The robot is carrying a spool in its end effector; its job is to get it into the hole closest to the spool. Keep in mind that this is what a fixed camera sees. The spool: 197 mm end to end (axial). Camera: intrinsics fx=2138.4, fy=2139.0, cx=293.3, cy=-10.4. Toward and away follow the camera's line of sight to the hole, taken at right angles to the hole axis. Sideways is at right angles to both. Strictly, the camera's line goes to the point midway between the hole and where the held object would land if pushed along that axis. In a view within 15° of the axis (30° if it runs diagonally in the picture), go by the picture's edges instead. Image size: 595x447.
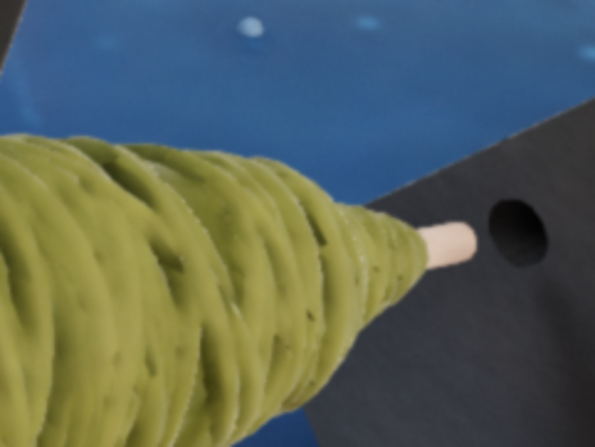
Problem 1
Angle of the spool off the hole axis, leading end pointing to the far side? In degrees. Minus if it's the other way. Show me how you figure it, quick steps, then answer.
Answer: Leading end at (462, 241)
50 mm back along its center line: (143, 306)
If it were straight, that would be at (118, 411)
The difference has a component of 55.5 px to the near side
At about 6.41 px/mm, that's 55.5 / 6.41 = 8.7 mm
Its rear end leans asin(8.7 / 50) = 10° that way, so its leading end points to the far side
So: 10
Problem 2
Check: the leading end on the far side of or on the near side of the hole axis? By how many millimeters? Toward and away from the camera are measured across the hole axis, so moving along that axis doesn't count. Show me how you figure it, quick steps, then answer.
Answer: Leading end at (462, 241), hole at (517, 233)
Gap along the axis ≈ 10.6 mm
Pushed straight in, it lands at (523, 211)
Its miss has a component of 14.8 px to the near side
Scale that way ≈ 6.45 px/mm
Offset = 14.8 / 6.45 = 2.3 mm
So: 2.3 mm to the near side
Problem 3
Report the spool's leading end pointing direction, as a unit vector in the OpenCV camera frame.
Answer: [0.64, -0.03, 0.77]
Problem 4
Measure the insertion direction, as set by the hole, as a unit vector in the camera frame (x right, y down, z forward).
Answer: [0.69, -0.23, 0.68]
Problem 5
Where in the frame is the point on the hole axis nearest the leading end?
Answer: (457, 263)
